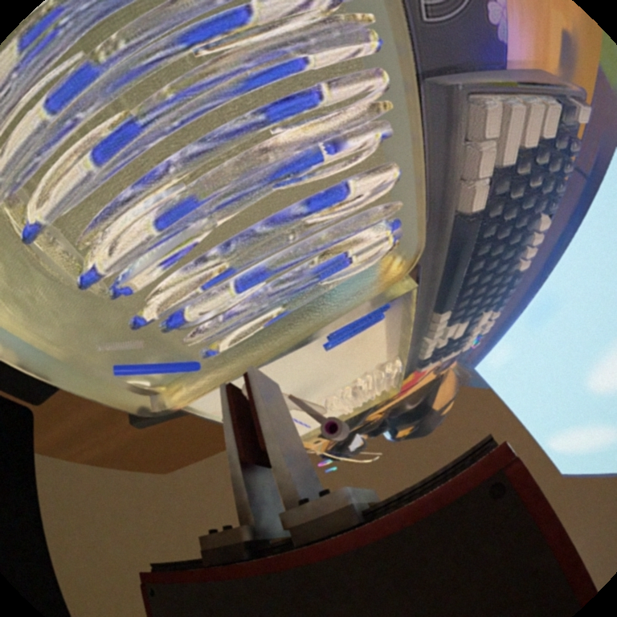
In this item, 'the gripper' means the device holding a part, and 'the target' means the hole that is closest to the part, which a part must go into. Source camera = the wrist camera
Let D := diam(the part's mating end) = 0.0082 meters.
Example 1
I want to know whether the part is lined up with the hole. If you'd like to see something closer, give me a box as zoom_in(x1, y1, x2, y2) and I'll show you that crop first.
zoom_in(270, 360, 370, 460)
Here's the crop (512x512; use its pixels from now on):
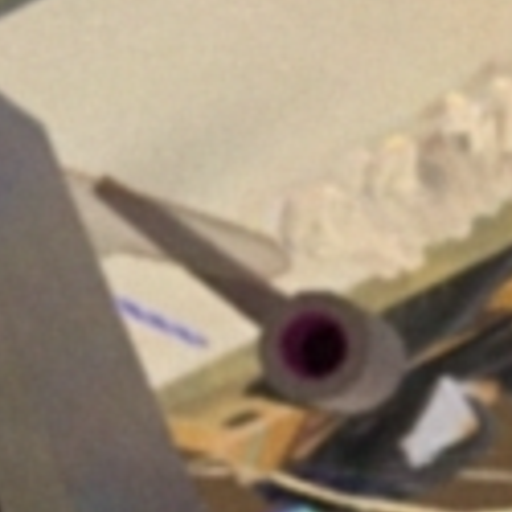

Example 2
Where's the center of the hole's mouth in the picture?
(313,345)

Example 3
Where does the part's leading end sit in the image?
(283,264)

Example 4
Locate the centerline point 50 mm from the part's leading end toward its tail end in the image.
(179,236)

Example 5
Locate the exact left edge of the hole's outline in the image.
(282,347)

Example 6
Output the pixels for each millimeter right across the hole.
5.2

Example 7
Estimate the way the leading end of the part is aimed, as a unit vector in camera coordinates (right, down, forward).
[0.36, 0.42, 0.84]

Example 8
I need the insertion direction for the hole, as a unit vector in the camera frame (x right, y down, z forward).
[0.29, 0.48, 0.83]

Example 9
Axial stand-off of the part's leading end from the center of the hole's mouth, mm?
Hard to tell when looking along the axis: probably 5 to 34 mm. A side view would settle it.

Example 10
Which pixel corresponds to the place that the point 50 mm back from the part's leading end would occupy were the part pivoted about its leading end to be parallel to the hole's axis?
(202,216)

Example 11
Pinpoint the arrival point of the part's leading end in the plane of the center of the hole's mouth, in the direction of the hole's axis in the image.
(304,276)

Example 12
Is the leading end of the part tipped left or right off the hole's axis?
right

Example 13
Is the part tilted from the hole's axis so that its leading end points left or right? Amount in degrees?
right, 4°

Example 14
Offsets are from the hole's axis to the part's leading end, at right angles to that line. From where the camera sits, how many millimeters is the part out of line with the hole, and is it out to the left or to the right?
1.6 mm, to the left

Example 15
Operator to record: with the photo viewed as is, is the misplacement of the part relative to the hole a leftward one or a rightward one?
Leftward

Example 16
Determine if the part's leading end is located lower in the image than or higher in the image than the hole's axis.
higher

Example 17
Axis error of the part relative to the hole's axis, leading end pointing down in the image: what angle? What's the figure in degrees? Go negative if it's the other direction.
-3

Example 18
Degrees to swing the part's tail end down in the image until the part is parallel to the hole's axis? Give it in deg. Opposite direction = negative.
-3
